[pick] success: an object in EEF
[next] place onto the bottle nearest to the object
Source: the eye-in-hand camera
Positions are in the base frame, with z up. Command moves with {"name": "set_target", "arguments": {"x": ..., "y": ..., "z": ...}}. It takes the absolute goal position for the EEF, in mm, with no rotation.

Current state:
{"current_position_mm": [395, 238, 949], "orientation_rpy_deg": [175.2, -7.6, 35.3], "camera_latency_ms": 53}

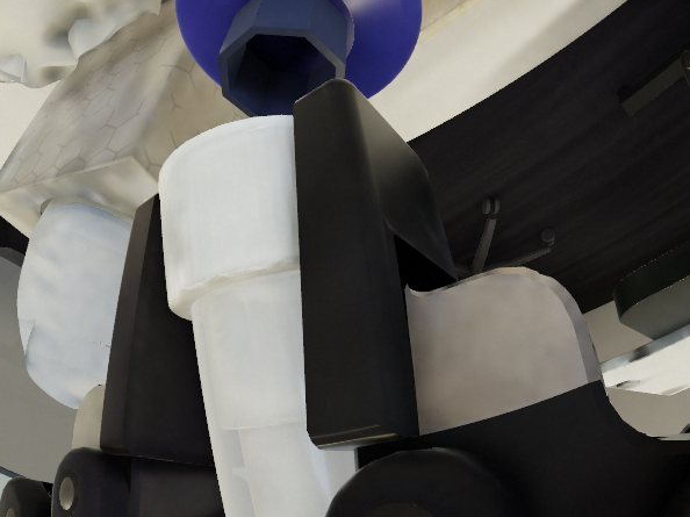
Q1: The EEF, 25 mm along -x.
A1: {"name": "set_target", "arguments": {"x": 370, "y": 238, "z": 949}}
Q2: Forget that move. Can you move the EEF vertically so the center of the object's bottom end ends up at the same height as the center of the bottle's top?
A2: {"name": "set_target", "arguments": {"x": 395, "y": 238, "z": 930}}
